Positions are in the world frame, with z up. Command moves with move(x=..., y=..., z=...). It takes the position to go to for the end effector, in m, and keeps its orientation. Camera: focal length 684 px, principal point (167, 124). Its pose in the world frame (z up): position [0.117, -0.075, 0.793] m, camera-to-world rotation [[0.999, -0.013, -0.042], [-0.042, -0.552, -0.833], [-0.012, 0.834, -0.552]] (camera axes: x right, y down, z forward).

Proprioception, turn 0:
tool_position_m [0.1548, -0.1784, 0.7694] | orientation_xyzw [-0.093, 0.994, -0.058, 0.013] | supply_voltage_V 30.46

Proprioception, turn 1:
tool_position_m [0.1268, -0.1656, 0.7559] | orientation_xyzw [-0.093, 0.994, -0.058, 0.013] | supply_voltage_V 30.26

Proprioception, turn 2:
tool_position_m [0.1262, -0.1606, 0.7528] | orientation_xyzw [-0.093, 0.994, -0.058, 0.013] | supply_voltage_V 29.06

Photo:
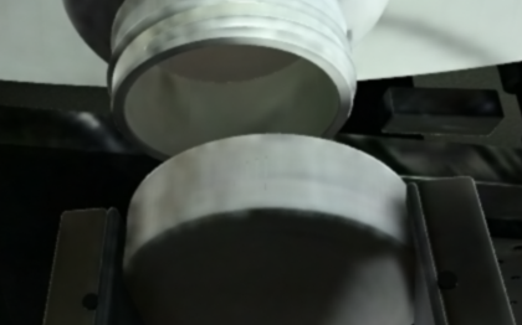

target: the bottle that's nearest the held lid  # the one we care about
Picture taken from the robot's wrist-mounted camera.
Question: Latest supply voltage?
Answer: 29.06 V
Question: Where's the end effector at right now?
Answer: [0.1262, -0.1606, 0.7528]
